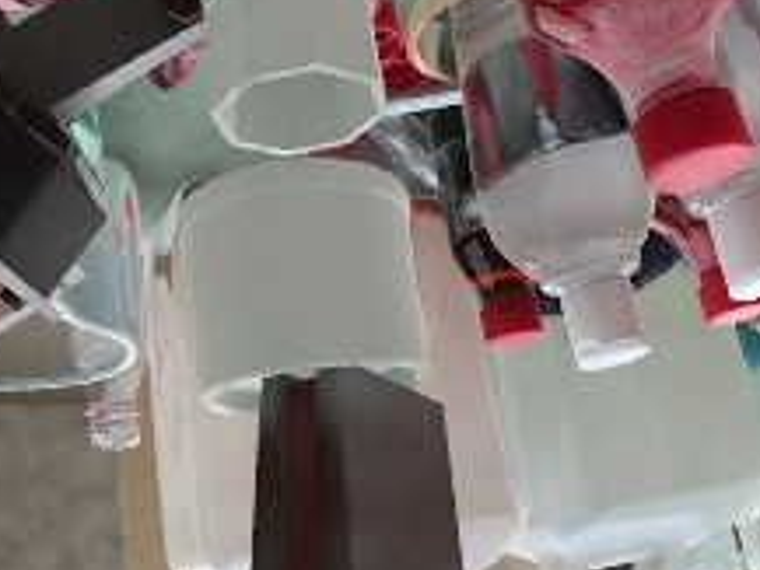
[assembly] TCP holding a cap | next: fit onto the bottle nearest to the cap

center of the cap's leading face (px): (291, 204)
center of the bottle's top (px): (300, 113)
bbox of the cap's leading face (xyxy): [175, 150, 405, 246]
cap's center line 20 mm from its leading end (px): (309, 347)
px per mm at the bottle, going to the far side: 3.4
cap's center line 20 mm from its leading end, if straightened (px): (308, 347)
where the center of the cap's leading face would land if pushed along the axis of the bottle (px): (281, 115)
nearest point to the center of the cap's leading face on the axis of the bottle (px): (311, 201)
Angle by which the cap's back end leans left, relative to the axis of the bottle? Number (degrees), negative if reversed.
0
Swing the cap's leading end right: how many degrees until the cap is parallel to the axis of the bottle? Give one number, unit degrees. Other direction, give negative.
0
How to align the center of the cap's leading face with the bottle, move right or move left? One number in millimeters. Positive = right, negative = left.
2.7
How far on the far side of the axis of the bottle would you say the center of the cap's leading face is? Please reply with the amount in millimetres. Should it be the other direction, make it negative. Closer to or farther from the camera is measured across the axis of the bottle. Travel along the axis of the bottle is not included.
-0.1
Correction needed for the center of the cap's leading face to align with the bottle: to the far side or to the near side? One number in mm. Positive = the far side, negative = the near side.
0.1
